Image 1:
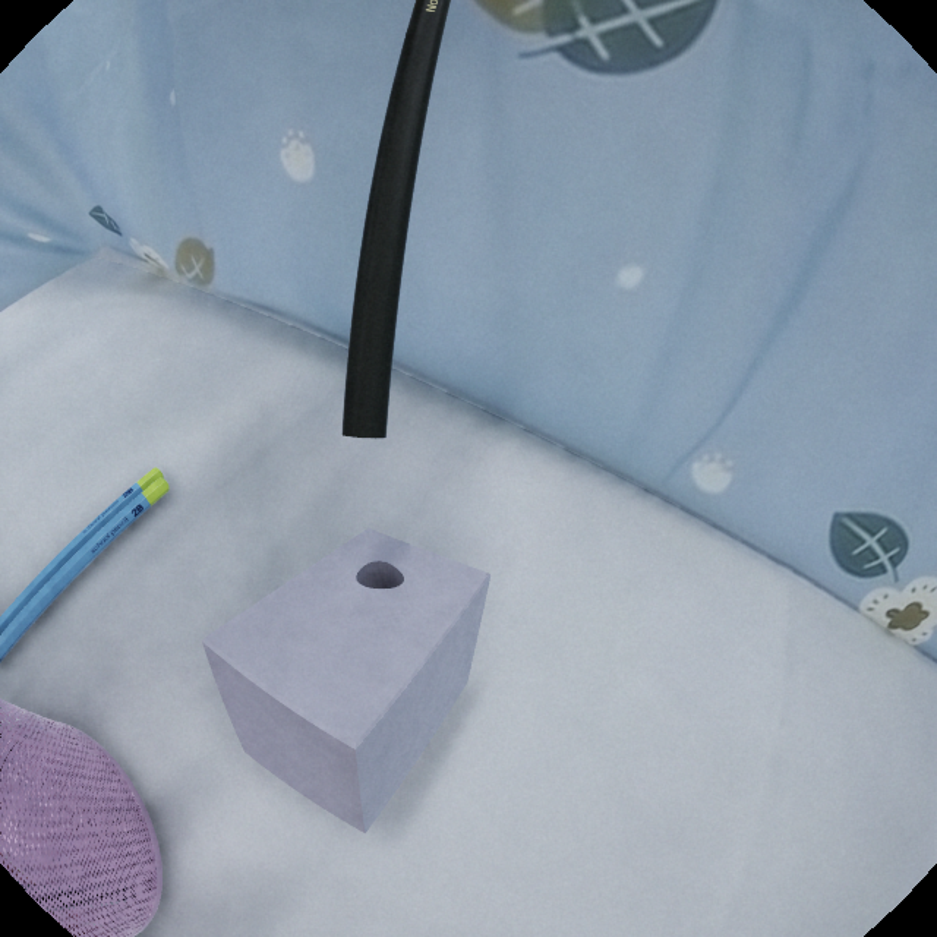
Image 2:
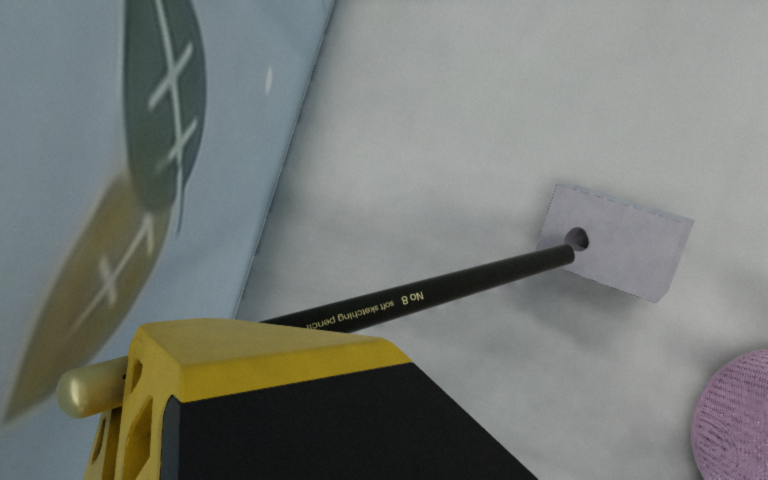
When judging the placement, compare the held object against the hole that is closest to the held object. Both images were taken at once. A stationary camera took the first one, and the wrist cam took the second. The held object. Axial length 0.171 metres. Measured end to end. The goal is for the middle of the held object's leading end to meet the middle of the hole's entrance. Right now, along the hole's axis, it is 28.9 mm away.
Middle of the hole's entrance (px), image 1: (379, 575)
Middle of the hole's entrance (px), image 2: (576, 239)
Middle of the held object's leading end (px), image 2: (565, 254)
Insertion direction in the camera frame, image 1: [-0.14, 0.93, 0.35]
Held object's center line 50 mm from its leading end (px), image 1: (398, 150)
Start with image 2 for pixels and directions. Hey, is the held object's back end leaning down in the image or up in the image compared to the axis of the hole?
Down
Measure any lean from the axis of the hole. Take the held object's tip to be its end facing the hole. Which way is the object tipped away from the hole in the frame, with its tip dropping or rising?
rising
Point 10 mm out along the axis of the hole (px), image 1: (382, 531)
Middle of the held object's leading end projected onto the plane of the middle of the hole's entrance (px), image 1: (358, 580)
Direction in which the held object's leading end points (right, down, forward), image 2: [0.64, -0.11, 0.76]
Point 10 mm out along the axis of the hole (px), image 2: (570, 241)
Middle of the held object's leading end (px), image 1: (364, 435)
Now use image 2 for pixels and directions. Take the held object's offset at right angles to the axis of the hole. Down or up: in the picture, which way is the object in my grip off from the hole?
down
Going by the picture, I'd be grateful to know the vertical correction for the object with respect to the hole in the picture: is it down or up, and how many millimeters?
Up, 3.3 mm
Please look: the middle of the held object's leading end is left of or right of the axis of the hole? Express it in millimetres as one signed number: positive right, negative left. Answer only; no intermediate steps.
3.2
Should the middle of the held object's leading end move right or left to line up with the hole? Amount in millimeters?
Left, 3.2 mm
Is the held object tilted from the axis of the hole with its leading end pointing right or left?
Right
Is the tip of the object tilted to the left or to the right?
The tip is tilted to the right.
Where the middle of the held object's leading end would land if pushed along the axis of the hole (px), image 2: (584, 248)
